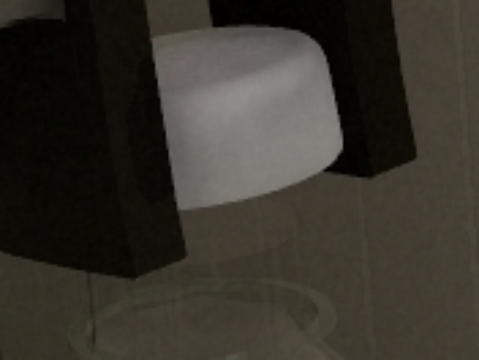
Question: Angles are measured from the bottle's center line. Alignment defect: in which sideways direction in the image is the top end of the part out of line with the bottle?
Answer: Left

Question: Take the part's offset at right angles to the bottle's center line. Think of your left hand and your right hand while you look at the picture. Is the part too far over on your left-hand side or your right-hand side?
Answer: It's too far over on the right-hand side.

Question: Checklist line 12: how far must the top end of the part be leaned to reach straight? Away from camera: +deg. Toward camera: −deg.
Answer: -2°

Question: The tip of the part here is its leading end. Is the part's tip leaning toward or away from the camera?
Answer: It's leaning toward the camera.
